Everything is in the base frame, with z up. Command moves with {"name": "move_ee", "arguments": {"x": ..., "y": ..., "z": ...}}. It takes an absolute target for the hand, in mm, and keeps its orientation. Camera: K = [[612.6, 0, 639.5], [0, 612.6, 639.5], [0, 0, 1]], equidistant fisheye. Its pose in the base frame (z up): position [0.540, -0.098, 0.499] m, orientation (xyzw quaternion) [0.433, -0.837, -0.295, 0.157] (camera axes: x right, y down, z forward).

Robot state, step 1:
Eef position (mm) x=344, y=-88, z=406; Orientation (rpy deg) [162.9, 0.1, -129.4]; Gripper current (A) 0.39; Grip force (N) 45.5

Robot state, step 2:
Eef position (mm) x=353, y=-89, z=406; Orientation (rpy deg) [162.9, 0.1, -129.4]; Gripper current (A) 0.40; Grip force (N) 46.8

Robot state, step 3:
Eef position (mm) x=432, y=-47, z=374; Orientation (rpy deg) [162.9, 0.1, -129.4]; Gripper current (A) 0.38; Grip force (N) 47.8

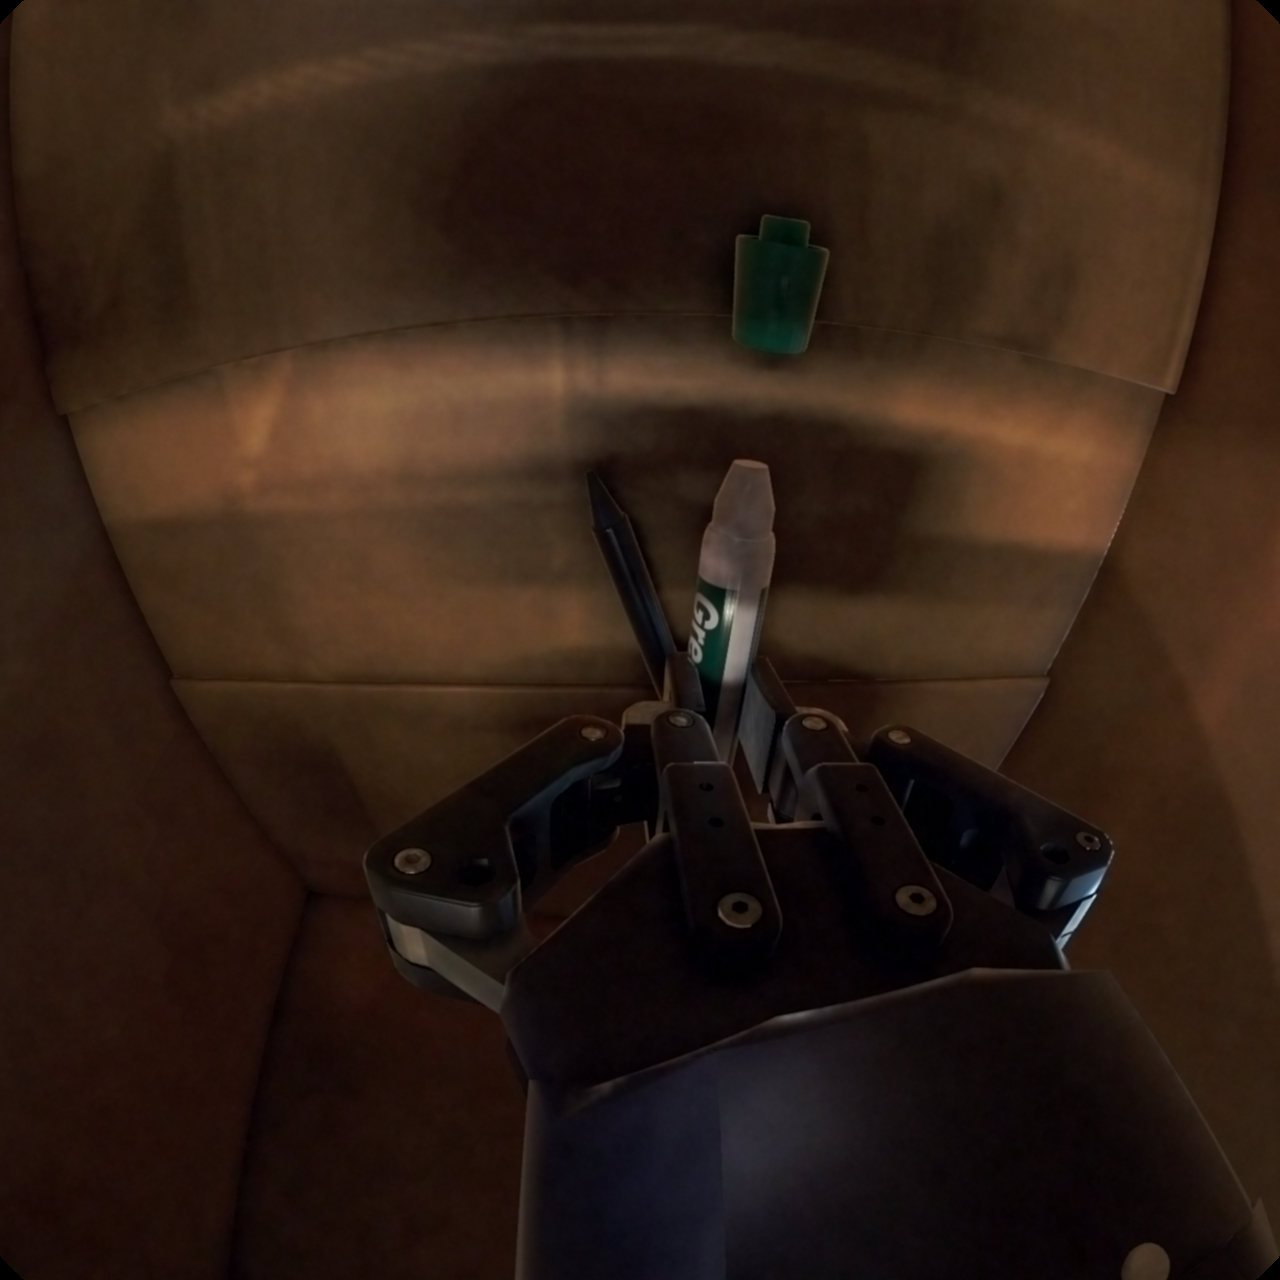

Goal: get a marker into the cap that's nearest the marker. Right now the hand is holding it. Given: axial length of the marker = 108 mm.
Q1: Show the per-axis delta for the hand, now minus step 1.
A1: x=88, y=41, z=-32

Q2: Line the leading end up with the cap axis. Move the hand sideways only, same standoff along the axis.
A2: {"name": "move_ee", "arguments": {"x": 432, "y": -48, "z": 371}}
